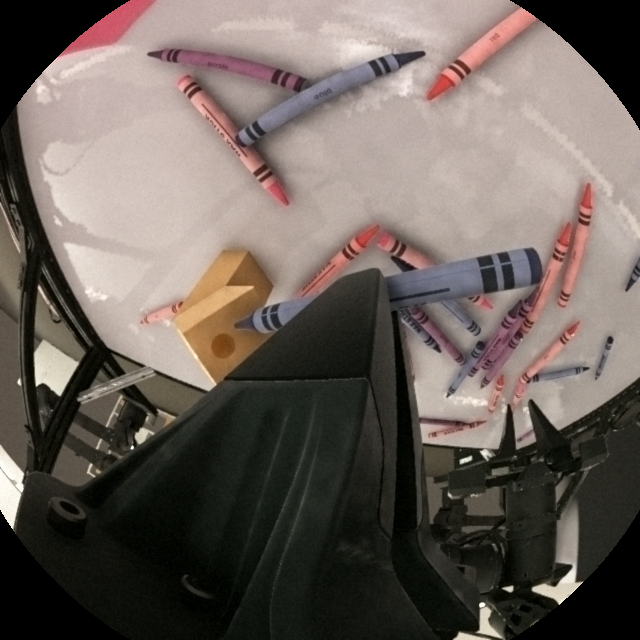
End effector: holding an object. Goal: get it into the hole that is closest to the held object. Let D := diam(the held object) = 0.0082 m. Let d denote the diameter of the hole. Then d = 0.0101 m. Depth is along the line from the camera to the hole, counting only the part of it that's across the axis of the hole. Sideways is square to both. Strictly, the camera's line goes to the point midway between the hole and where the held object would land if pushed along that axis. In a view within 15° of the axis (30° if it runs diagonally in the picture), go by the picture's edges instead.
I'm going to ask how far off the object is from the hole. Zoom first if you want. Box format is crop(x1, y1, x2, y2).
crop(190, 270, 290, 370)
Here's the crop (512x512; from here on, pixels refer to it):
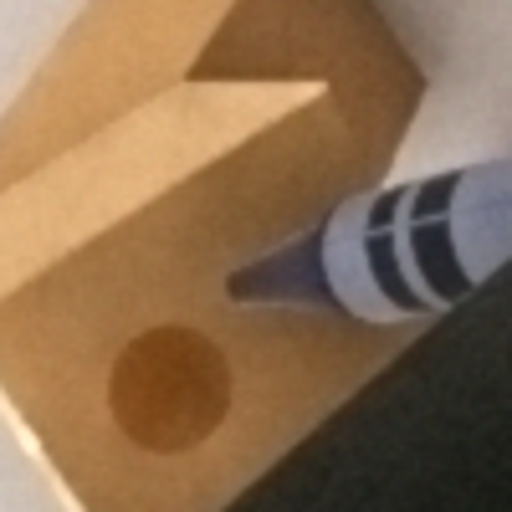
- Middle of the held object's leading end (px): (235, 287)
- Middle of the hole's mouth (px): (171, 390)
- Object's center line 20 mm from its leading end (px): (432, 244)
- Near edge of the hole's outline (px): (116, 360)
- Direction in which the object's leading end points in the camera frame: [-0.82, 0.15, 0.55]
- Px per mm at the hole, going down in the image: 12.9
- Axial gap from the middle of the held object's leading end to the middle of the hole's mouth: 7.2 mm
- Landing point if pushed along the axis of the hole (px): (204, 274)
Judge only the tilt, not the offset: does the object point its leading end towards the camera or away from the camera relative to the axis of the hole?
Towards
